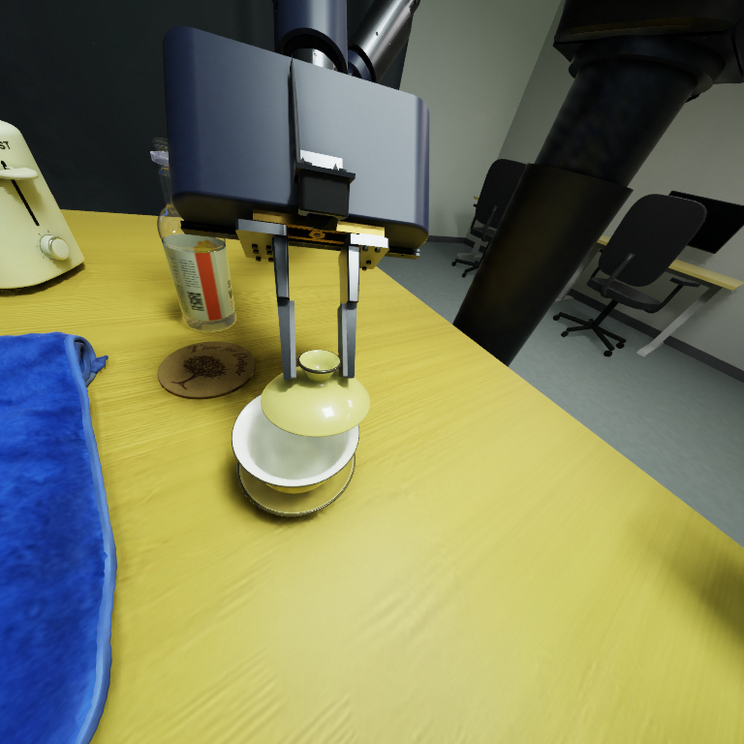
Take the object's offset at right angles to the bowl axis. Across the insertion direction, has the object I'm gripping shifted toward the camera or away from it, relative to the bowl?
It has shifted away from the camera.
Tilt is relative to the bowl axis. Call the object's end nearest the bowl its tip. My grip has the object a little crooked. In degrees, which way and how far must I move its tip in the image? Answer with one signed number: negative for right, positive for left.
2°
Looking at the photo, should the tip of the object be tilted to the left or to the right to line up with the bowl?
To the left.
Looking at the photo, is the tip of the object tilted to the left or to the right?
To the right.
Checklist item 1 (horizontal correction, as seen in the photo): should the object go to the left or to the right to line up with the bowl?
Left
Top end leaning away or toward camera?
away
